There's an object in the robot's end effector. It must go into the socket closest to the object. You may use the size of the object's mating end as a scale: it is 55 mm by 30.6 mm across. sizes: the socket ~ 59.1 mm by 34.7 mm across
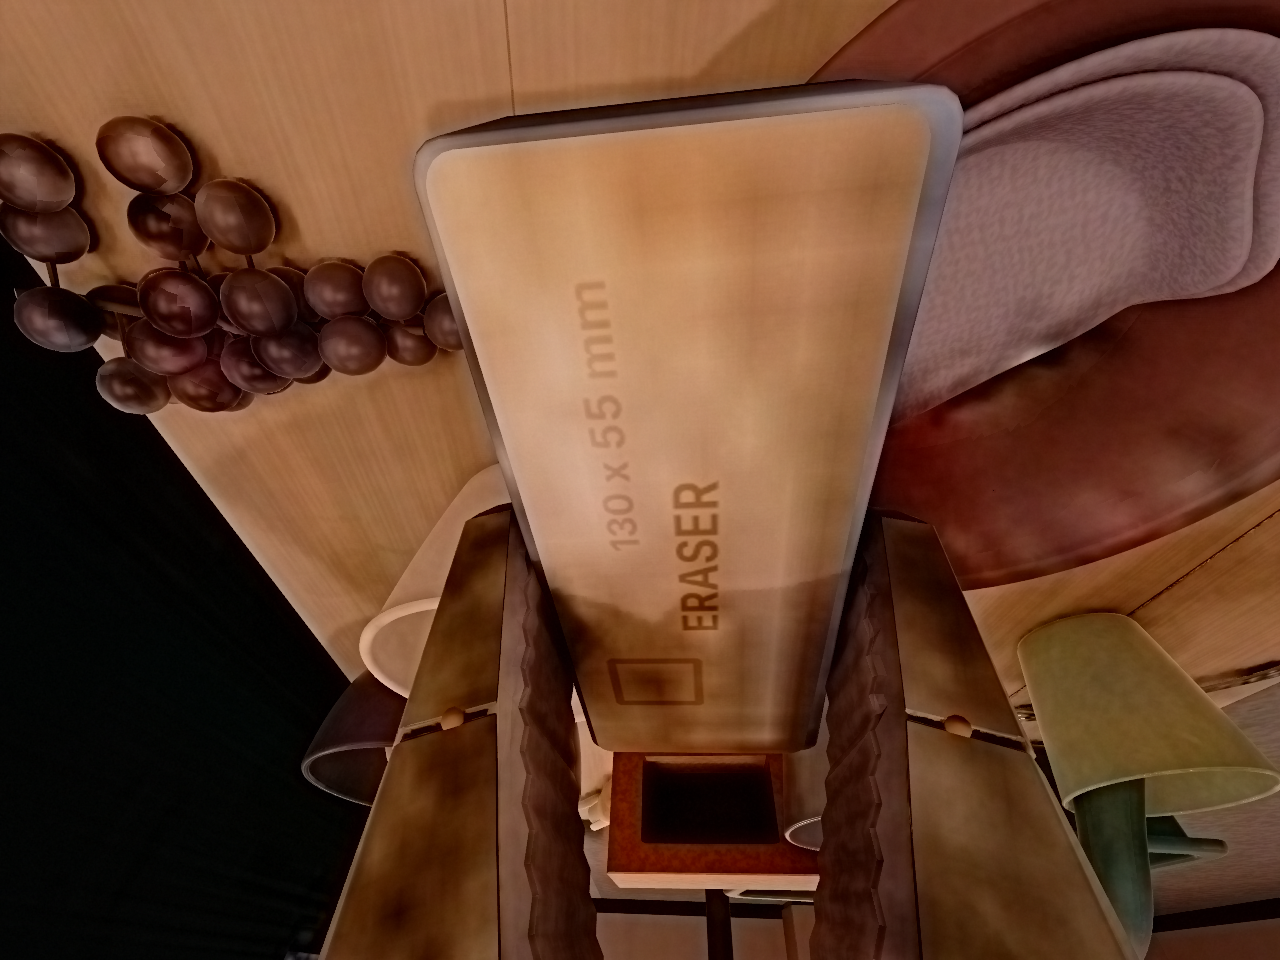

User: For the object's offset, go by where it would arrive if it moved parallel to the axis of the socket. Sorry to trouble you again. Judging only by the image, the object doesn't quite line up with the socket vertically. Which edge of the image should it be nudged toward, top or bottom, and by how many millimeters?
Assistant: Top, 5.9 mm
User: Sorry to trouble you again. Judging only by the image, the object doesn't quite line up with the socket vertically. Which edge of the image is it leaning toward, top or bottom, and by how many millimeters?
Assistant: Bottom, 5.9 mm
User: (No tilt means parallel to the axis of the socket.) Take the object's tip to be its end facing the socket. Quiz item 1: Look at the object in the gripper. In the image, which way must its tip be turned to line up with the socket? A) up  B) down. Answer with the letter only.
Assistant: A
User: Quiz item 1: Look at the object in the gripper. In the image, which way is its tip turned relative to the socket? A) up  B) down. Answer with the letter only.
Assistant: B
